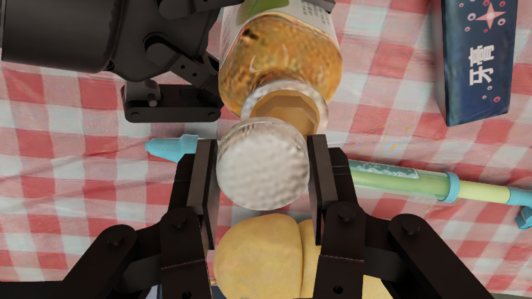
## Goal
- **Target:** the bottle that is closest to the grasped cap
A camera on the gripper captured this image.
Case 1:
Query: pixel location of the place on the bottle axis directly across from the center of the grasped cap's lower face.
x=291, y=177
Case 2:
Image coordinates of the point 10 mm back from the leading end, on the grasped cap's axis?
x=263, y=170
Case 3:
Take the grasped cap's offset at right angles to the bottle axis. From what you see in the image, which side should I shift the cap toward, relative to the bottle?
The right
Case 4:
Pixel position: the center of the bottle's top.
x=286, y=132
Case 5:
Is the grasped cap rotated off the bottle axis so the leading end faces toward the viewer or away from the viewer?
Away
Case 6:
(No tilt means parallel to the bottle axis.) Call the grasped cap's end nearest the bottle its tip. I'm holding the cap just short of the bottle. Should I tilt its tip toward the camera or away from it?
Toward the camera.
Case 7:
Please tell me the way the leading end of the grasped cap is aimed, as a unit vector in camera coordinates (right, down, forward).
[-0.01, -0.56, 0.83]
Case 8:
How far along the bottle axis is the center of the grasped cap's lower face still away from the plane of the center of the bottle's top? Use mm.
30.6 mm
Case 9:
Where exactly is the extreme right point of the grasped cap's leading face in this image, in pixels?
x=308, y=152
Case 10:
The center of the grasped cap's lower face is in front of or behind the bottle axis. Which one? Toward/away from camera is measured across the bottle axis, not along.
In front
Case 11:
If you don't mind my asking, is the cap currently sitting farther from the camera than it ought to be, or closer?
closer
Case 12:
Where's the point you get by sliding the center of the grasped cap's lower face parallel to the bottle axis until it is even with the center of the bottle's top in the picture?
x=260, y=111
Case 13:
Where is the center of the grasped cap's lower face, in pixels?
x=262, y=155
